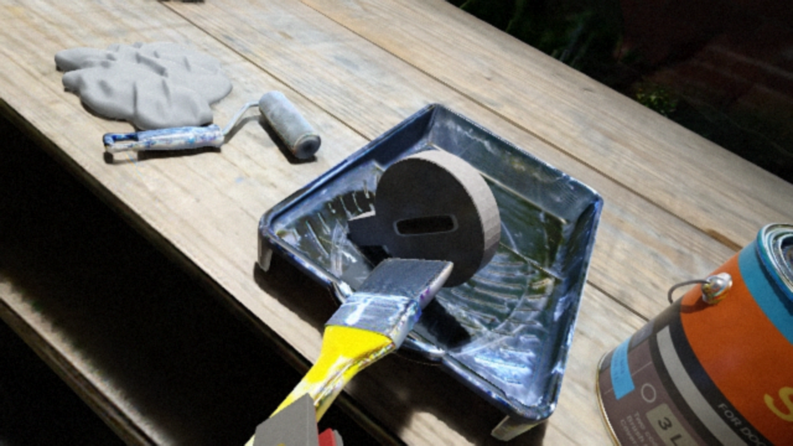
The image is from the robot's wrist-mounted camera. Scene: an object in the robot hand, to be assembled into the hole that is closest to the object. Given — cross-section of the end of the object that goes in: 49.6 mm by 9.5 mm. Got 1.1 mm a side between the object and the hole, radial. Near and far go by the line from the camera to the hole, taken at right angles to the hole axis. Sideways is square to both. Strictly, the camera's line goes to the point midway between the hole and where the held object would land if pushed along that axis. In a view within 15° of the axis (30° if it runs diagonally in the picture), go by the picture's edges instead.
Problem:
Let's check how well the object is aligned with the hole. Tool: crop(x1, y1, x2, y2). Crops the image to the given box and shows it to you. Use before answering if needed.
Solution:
crop(220, 16, 650, 446)
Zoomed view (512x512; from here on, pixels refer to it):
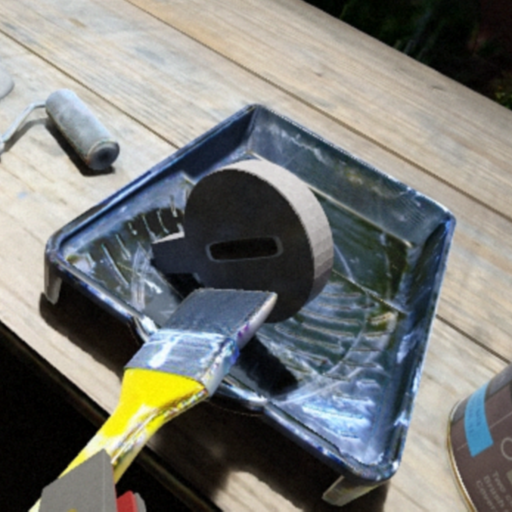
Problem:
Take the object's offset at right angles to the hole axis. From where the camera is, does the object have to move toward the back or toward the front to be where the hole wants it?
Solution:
back
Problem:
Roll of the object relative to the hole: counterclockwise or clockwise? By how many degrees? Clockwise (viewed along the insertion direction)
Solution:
9° clockwise
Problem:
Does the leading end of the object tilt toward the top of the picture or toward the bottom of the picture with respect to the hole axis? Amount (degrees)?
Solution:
13° up
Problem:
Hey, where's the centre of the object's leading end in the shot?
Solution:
[235, 292]
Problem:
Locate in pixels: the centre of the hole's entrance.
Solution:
[241, 249]
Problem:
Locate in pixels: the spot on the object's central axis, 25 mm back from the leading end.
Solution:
[212, 322]
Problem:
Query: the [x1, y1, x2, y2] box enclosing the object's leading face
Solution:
[197, 287, 277, 298]
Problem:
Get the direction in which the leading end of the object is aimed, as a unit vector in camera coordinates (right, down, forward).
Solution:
[0.49, -0.50, 0.72]
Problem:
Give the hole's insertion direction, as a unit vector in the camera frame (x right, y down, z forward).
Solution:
[0.66, -0.34, 0.67]
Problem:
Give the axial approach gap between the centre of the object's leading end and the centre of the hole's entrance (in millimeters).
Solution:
27.1
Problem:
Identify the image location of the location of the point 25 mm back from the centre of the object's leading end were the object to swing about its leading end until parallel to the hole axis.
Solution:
[203, 313]
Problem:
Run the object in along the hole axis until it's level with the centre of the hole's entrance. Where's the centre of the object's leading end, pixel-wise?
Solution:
[266, 273]
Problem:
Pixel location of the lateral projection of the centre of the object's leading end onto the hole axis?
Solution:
[210, 266]
